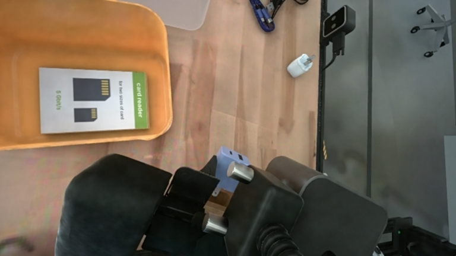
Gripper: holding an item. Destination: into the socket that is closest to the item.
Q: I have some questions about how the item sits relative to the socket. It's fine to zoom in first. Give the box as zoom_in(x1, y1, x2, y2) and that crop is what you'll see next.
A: zoom_in(150, 130, 250, 230)
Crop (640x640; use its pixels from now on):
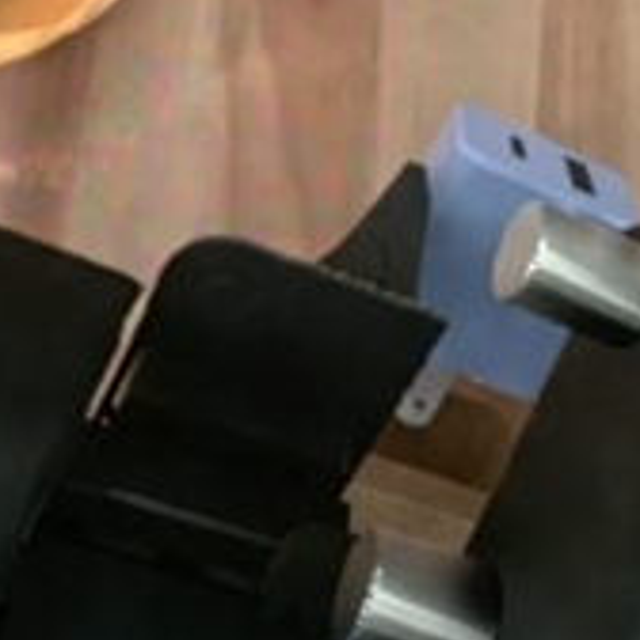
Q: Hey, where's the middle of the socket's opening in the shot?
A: (425, 424)
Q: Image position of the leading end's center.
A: (409, 396)
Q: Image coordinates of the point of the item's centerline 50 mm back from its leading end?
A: (534, 190)
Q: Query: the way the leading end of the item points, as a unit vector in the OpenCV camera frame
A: [-0.48, 0.85, 0.21]
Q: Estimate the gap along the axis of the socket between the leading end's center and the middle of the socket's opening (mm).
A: 5.0 mm
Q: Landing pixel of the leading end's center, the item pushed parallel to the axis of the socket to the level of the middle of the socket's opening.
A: (397, 415)
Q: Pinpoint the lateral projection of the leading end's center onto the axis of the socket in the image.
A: (437, 405)
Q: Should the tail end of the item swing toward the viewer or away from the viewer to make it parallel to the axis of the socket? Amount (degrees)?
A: away, 1°
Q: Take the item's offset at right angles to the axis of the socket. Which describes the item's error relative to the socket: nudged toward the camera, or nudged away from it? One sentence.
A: It's nudged toward the camera.
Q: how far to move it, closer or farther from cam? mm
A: farther, 2.8 mm
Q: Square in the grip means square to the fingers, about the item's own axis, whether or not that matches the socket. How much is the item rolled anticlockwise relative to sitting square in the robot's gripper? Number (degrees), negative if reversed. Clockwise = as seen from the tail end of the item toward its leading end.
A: -1
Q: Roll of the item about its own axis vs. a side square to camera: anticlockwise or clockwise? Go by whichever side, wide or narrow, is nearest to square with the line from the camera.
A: anticlockwise
